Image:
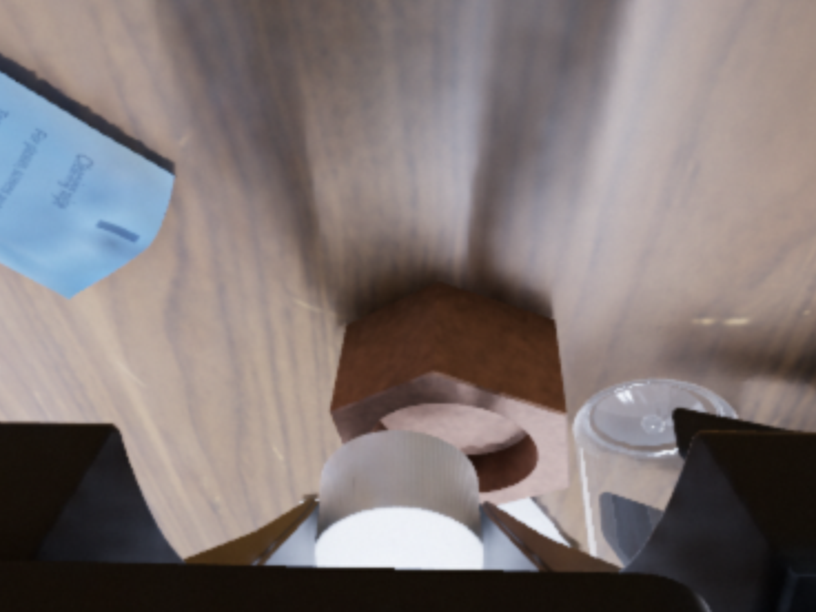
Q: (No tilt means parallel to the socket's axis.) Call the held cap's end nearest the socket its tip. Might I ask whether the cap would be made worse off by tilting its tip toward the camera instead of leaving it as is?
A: No
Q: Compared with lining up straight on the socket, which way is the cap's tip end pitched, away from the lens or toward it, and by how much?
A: Away from the lens, 10°
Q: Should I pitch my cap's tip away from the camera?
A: No.
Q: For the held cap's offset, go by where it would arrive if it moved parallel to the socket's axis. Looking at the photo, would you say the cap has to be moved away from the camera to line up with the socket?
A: Yes
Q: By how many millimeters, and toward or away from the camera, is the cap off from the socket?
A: 5.6 mm toward the camera.
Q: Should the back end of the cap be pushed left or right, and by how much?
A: Left, 6°
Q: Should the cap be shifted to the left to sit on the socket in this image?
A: No
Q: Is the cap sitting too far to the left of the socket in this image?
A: Yes
